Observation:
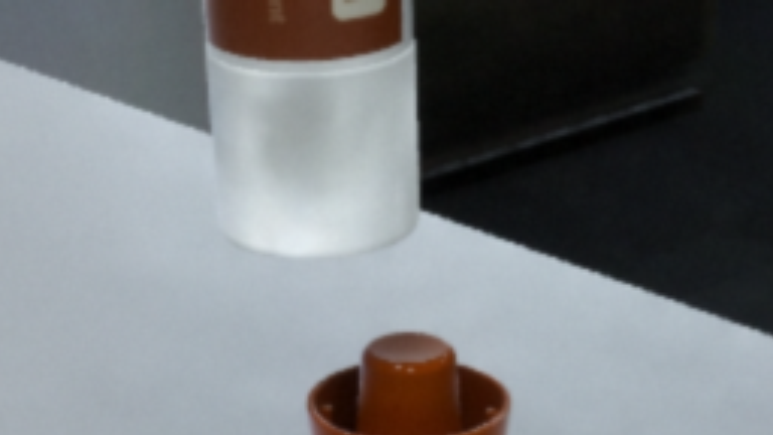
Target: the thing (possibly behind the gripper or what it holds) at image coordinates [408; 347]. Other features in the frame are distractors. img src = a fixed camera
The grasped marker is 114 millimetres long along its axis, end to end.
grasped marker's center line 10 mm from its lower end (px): (313, 113)
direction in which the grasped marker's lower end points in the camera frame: [0.02, 0.87, 0.49]
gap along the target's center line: 13 mm
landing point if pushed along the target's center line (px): (323, 360)
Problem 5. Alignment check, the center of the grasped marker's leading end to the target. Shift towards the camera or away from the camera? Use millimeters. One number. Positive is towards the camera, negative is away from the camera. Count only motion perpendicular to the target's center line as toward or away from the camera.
-3
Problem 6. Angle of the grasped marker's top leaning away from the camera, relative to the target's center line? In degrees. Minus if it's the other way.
-1
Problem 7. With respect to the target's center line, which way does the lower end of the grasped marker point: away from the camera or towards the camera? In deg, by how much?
1 degree away
